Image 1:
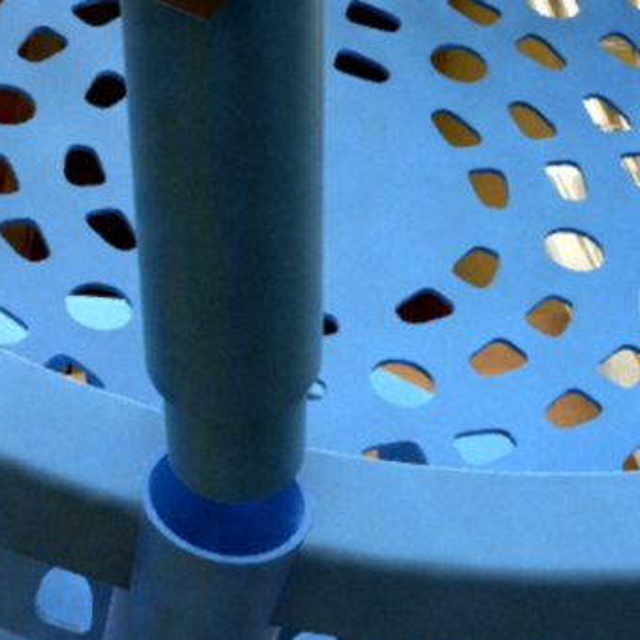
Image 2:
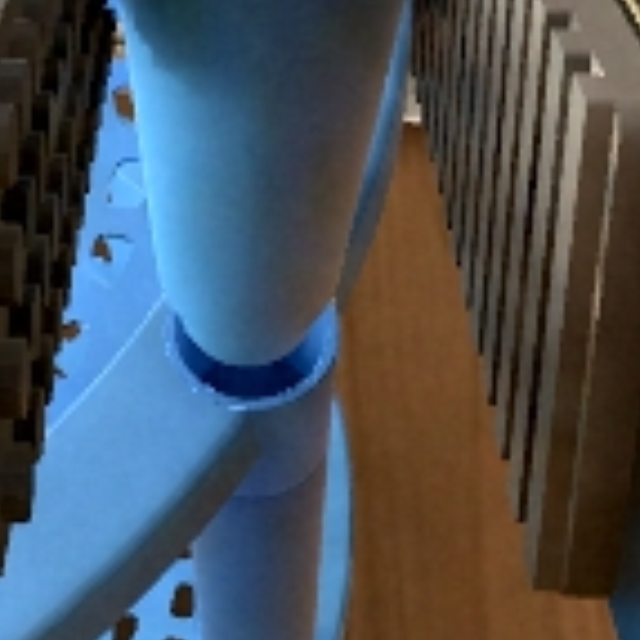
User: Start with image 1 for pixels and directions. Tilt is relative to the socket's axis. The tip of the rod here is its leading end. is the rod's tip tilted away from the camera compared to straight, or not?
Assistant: yes
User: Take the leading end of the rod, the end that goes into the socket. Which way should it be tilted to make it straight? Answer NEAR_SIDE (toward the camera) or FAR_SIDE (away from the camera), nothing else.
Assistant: NEAR_SIDE
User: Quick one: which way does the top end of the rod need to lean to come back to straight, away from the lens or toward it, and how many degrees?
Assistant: Away from the lens, 8°
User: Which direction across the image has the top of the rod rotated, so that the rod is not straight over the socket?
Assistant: Left
